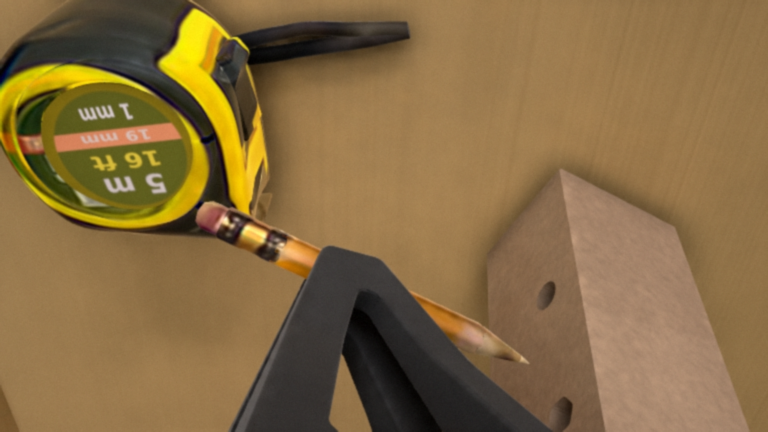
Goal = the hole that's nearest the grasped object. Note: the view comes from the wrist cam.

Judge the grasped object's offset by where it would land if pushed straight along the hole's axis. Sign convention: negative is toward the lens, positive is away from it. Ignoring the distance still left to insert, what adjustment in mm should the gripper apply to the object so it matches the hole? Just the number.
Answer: -3.6
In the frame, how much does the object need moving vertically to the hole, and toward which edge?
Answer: 8.3 mm, toward the bottom edge
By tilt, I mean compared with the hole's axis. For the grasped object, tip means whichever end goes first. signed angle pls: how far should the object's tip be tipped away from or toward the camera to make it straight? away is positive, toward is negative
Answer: +2°
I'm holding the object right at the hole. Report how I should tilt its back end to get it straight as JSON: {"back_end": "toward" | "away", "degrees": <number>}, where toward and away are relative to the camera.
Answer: {"back_end": "toward", "degrees": 2}
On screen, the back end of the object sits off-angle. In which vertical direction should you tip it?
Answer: Down
